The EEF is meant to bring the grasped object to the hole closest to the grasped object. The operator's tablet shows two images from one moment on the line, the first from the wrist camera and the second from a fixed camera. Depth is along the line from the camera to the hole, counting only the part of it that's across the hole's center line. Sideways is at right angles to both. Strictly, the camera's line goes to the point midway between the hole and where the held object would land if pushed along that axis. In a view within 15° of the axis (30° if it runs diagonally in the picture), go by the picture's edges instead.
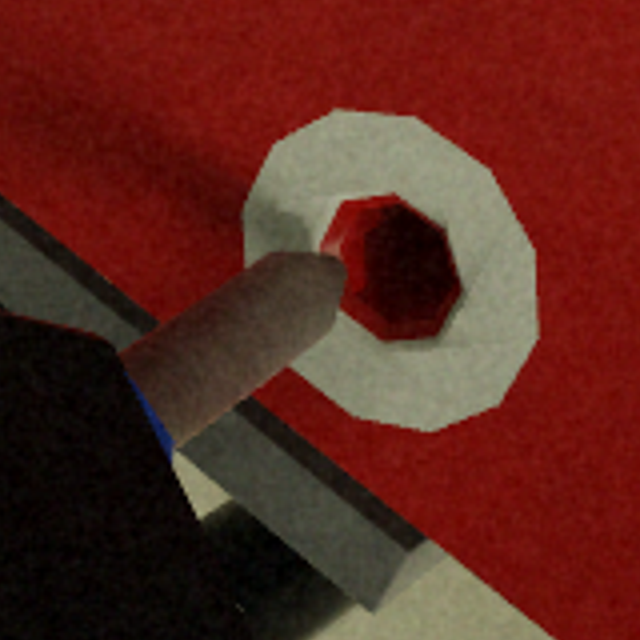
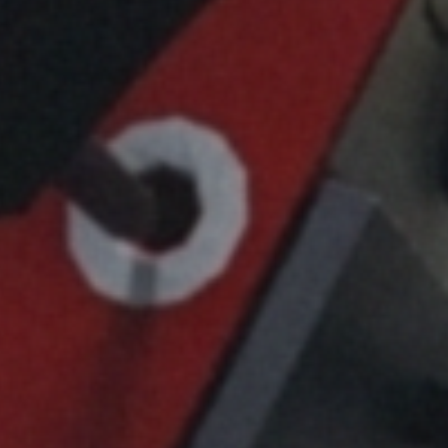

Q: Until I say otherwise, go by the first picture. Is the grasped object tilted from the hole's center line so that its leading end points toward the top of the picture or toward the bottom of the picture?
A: Up
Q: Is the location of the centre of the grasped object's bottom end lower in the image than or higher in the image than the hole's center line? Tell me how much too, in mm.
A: 1.7 mm higher
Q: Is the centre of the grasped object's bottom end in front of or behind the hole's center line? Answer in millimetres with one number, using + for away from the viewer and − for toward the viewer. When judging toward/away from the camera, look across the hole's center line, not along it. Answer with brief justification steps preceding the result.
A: The first picture: leading end at [332, 269], hole at [383, 271]
The second picture: leading end at [147, 230], hole at [156, 211]
Let g be the gap along the axis, d the offset away from the first picture's camera, and s the offset downward in the first picture
s ≈ -1.7 mm
In the first picture it looks 2.5 mm out along the axis: 0.58 g + 0.81 d + 0.01 s = 2.5
In the second picture it looks -0.5 mm out along the axis: 0.51 g - 0.83 d - 0.2 s = -0.5
Solving: g = 1.6 mm, d = 2.0 mm
Final answer: 2.0
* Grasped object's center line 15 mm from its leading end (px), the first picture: [205, 359]
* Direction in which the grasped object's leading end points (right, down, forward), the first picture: [0.62, -0.28, 0.73]
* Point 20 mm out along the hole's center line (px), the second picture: [65, 139]
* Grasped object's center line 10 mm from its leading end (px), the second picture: [108, 193]
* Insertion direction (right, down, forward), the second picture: [0.30, 0.20, 0.93]
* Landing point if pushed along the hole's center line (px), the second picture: [153, 235]
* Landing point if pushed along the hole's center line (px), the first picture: [346, 261]
